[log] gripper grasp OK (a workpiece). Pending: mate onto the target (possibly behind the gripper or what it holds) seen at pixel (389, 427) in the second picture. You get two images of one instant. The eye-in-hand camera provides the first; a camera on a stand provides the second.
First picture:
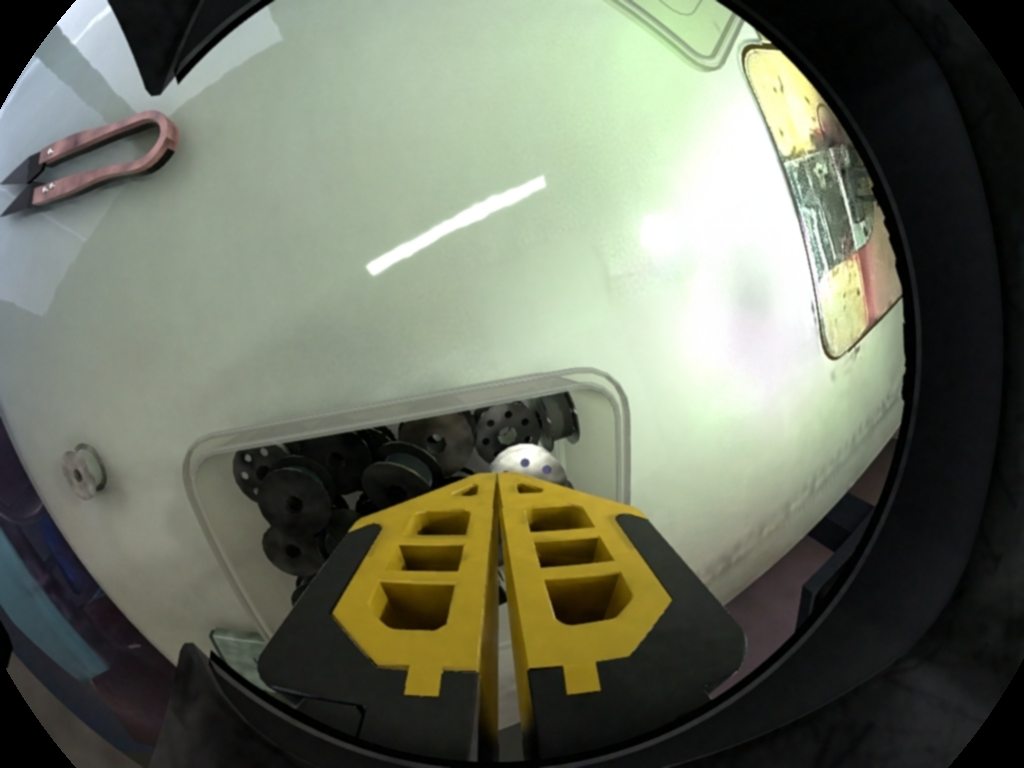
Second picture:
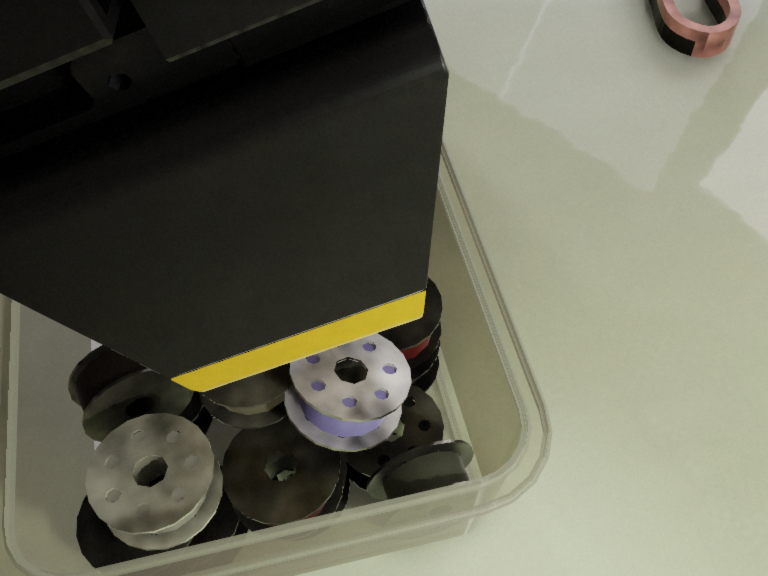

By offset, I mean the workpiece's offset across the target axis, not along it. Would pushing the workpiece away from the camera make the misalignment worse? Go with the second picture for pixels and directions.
No
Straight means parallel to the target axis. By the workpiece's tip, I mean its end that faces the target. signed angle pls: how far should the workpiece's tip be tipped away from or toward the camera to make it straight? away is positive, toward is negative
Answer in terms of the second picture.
+10°
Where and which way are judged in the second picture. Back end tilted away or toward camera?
away
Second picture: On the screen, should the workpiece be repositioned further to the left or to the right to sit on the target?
It should be repositioned further to the right.
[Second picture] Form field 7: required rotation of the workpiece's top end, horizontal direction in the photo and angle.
Left, 13°
